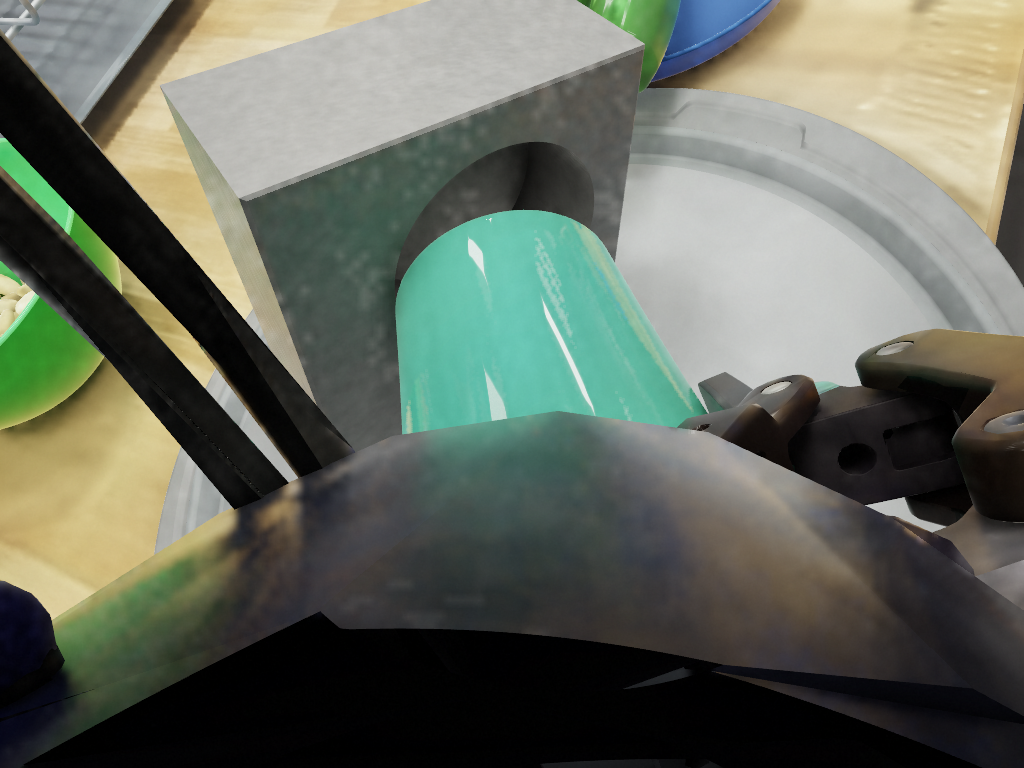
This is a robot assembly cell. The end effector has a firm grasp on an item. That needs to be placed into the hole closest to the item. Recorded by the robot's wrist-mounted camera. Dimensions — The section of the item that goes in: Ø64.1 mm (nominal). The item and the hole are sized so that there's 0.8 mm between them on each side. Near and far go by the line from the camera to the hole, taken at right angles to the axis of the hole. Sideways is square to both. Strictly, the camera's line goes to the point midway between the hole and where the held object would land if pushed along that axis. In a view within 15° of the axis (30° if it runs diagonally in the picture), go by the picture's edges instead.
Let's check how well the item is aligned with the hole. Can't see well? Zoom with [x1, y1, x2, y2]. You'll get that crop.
[160, 20, 700, 560]
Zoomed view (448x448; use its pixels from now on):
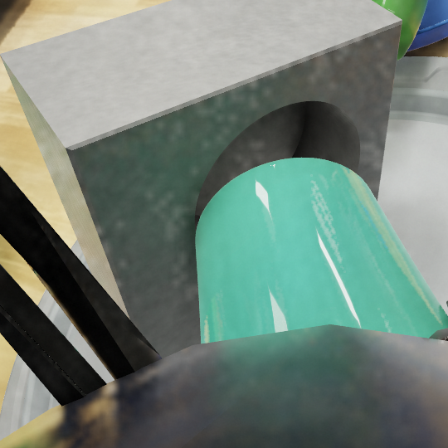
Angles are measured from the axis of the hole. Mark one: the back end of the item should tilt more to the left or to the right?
right
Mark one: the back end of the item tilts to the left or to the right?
left
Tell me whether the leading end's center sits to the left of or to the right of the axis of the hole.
Left
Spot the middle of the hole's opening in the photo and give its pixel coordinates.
[282, 192]
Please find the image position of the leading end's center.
[284, 220]
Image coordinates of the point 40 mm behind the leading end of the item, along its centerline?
[314, 321]
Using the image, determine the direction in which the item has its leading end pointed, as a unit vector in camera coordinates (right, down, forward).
[-0.22, -0.80, 0.56]
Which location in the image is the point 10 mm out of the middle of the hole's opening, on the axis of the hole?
[299, 209]
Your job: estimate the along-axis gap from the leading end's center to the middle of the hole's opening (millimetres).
11 mm
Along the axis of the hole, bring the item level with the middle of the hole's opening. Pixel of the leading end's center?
[266, 201]
